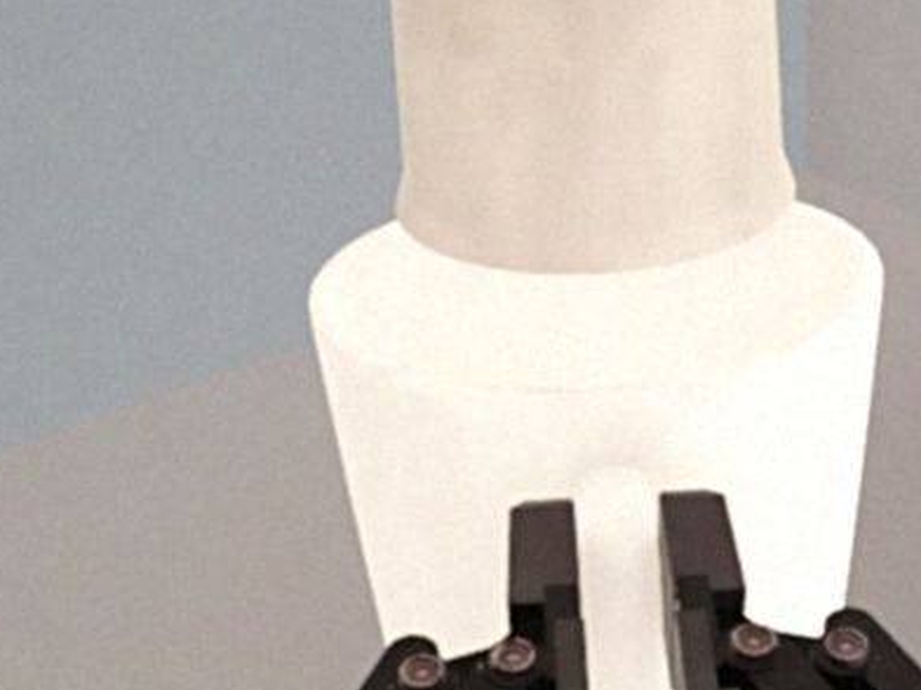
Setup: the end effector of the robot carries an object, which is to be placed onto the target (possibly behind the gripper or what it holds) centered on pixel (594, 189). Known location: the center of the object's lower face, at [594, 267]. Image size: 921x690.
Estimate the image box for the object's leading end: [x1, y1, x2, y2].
[309, 180, 879, 393]
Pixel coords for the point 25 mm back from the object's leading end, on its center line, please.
[602, 407]
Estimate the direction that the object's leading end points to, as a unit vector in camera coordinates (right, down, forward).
[-0.07, -0.93, -0.35]
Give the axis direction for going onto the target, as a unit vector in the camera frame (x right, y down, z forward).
[-0.07, -0.91, -0.41]
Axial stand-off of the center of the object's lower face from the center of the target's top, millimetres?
13.7 mm
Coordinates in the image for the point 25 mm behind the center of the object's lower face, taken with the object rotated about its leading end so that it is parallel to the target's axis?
[602, 402]
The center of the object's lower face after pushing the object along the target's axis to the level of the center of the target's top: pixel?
[589, 188]
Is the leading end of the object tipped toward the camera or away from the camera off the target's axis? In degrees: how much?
away, 4°
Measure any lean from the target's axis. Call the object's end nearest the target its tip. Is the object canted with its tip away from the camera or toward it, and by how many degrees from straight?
Tip away from the camera, 4°
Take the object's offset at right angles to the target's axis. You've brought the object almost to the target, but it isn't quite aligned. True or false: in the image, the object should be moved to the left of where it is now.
False
